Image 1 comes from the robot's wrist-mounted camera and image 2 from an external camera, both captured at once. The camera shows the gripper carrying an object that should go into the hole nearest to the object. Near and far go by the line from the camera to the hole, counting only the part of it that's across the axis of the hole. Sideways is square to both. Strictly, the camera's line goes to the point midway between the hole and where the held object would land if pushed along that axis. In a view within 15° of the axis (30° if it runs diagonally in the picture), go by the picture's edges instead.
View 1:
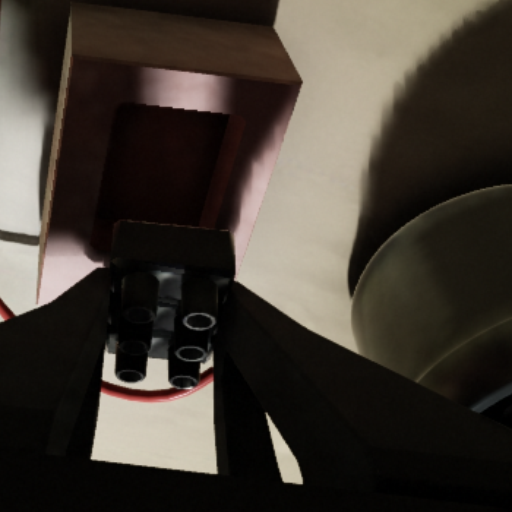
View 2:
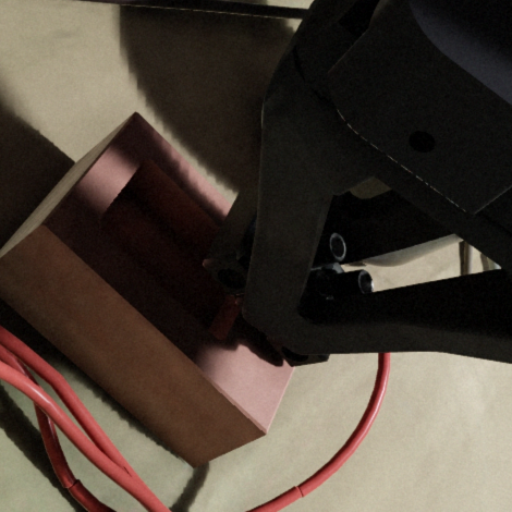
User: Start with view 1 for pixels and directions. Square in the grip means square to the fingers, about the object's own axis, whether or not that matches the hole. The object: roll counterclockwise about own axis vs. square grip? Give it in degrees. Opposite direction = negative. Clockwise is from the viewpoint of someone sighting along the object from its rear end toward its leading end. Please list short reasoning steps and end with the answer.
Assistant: Across its leading end, its midline runs from (110,266) to (221,278)
Square in the fingers, that would run from (110,267) to (221,278)
So it's rolled about 0°
Answer: 0
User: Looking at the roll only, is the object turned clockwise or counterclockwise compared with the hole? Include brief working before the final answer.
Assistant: Across its leading end, its midline runs from (110,266) to (221,278)
Matched to the hole, that would run from (110,263) to (220,281)
So it's rolled about 6° counterclockwise
Answer: Counterclockwise
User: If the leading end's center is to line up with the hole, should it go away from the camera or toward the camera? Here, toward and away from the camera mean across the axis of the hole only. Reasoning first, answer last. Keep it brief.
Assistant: View 1: leading end at (165,272), hole at (163,186)
View 2: leading end at (263,280), hole at (184,247)
Let g be the gap along the axis, d the offset away from view 1's camera, and s the offset to the right in view 1
s ≈ -2.1 mm
In view 1 it looks 16.1 mm out along the axis: 0.6 g + 0.8 d + 0.01 s = 16.1
In view 2 it looks 14.2 mm across the axis (down is positive): 0.82 d - 0.57 s = 14.2
Solving: g = 5.7 mm, d = 15.9 mm
Answer: Toward
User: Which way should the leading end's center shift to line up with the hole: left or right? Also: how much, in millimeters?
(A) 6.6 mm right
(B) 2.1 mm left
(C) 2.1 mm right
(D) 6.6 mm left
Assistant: C
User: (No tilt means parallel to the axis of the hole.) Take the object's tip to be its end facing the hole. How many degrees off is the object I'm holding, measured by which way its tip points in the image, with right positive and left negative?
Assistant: 9°
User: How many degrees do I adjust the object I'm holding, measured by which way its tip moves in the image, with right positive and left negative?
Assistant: -9°
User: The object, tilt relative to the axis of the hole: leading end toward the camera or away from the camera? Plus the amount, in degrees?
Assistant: 11° toward
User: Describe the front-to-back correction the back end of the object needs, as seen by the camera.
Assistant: Leaning toward the camera
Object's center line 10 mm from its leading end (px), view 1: (163,318)
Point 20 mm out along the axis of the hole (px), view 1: (175,259)
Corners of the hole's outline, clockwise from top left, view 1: (116,101), (247,116), (204,260), (88,249)
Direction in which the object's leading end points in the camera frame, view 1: [0.10, -0.72, 0.68]
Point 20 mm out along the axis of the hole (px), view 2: (250,202)
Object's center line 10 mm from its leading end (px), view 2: (303,271)
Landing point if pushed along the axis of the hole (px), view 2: (244,291)
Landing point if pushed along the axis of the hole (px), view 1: (162,252)
